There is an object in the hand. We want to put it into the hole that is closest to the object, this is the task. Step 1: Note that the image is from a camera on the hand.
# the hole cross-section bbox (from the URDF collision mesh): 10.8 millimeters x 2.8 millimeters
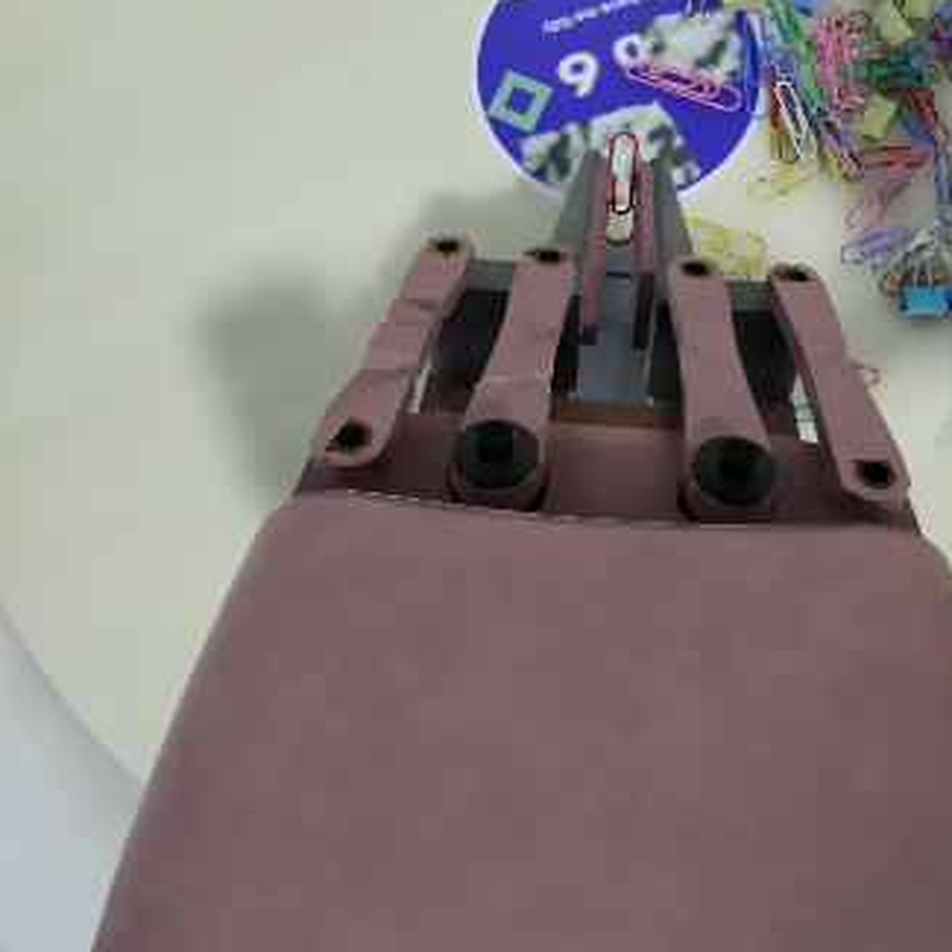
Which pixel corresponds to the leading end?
(617, 245)

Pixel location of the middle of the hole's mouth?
(624, 275)

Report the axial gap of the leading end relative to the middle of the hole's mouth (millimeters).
10.5 mm

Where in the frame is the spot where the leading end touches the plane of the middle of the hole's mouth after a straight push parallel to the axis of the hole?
(614, 277)

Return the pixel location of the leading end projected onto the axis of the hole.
(627, 243)

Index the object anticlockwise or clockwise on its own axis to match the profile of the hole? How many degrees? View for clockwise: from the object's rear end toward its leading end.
Can't tell exactly from this view: probably between 32° clockwise and 10° anticlockwise. I'd look again from closer, or from another side.

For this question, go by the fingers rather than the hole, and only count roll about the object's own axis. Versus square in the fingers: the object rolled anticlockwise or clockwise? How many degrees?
Unclear from this view: somewhere between 8° clockwise and 35° anticlockwise. I'd look again from closer, or from another side.

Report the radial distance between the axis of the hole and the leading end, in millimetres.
3.2 mm
